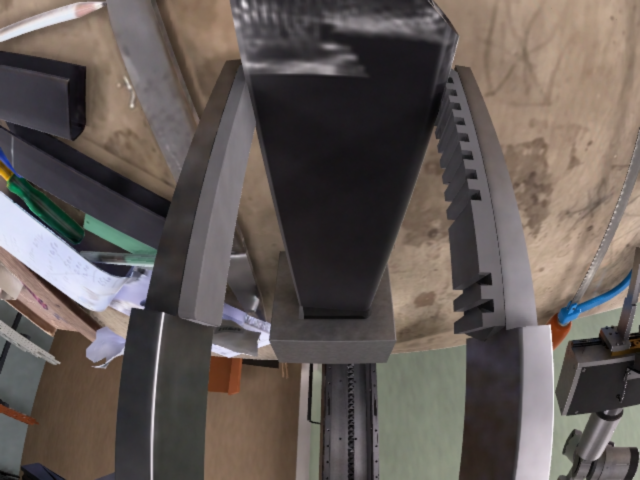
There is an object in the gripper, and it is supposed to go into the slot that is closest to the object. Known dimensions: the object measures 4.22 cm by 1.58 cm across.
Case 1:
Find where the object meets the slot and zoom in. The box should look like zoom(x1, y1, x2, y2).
zoom(170, 40, 500, 370)
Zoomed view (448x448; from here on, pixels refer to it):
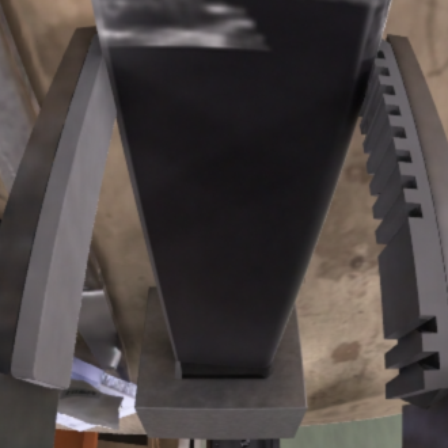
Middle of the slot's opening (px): [224, 362]
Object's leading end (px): [225, 348]
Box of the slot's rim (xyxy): [174, 345, 274, 378]
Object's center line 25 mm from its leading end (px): [227, 327]
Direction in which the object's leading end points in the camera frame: [0.02, 0.49, 0.87]
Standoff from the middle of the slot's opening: 3.4 mm
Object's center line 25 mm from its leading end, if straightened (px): [225, 316]
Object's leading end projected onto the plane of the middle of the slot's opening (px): [225, 352]

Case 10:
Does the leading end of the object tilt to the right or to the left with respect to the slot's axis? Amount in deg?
1.2° left

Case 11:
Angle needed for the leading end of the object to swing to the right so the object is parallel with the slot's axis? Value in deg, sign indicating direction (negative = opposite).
1.2

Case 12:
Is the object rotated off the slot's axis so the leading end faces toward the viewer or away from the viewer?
Away

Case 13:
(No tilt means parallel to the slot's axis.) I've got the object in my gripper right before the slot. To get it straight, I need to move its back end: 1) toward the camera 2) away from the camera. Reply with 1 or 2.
2

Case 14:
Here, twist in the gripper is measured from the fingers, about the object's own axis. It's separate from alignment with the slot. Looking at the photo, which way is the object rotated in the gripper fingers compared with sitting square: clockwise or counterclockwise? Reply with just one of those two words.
clockwise

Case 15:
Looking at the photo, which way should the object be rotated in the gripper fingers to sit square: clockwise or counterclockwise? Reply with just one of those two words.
counterclockwise

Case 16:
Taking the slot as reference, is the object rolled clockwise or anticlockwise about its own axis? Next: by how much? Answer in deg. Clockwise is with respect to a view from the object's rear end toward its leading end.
4.4° clockwise

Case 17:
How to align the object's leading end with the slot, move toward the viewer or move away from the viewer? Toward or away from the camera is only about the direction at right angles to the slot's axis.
Toward

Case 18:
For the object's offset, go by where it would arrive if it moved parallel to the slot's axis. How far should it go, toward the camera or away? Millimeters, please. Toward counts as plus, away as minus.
+5.0 mm
